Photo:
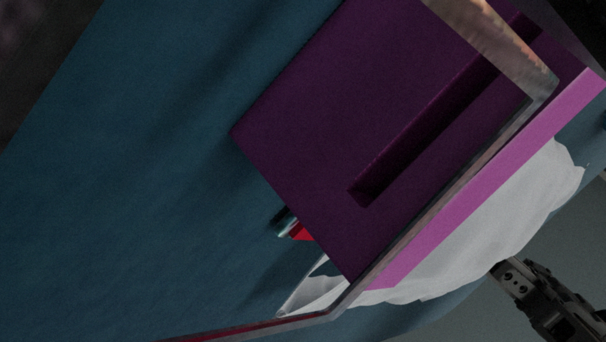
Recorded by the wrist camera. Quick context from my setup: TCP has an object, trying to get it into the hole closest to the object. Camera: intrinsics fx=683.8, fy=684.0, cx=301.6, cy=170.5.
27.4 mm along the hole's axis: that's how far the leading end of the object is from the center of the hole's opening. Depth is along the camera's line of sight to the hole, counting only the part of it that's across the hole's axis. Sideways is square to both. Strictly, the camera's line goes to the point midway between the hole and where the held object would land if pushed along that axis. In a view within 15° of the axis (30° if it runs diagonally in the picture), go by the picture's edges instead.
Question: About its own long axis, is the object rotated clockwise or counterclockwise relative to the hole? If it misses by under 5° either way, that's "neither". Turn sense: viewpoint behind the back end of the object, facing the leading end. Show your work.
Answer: Across its leading end, its midline runs from [333, 313] to [555, 79]
Matched to the hole, that would run from [330, 311] to [558, 81]
So it's rolled about 1° counterclockwise
So: neither
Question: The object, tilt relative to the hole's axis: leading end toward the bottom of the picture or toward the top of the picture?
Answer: up
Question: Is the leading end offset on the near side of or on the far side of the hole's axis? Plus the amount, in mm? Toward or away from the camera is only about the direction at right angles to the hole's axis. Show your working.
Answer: Leading end at [436, 205], hole at [457, 95]
Gap along the axis ≈ 27.4 mm
Pushed straight in, it lands at [463, 211]
Its miss has a component of 62.6 px to the near side
Scale that way ≈ 3.44 px/mm
Offset = 62.6 / 3.44 = 18.2 mm
So: 18.2 mm to the near side
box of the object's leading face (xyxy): [328, 73, 562, 320]
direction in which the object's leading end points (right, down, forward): [0.51, 0.07, 0.85]
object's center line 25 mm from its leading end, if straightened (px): [403, 197]
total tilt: 5°
